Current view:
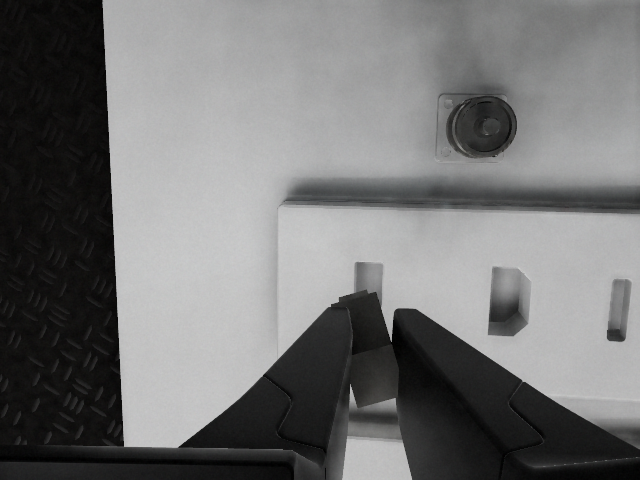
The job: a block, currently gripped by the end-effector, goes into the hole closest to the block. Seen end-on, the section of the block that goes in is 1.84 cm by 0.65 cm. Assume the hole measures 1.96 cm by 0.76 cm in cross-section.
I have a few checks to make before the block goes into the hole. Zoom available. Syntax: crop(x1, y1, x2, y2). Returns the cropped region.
crop(250, 230, 440, 420)
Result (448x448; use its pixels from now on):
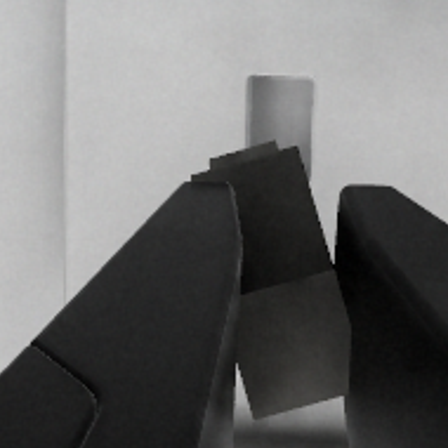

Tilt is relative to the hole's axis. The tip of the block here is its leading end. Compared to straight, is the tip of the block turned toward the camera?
No

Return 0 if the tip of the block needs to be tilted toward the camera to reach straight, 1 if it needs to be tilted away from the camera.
0

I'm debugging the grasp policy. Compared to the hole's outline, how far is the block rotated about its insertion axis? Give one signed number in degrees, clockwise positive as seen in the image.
-17°

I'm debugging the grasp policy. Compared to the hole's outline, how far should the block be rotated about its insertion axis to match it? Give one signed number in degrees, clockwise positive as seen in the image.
17°

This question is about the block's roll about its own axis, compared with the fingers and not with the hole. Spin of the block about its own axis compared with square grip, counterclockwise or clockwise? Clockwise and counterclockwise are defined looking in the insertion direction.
Counterclockwise

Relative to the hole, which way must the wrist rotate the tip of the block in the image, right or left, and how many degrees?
Right, 6 degrees
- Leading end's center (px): (268, 242)
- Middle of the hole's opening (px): (278, 159)
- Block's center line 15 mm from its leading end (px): (281, 296)
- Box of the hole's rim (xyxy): [242, 73, 314, 242]
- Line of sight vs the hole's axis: 16 deg
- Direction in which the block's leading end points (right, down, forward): [0.00, -0.14, 0.99]
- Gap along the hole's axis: 2.9 cm
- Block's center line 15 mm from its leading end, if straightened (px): (261, 301)
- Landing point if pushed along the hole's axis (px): (278, 160)
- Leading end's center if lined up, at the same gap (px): (267, 240)
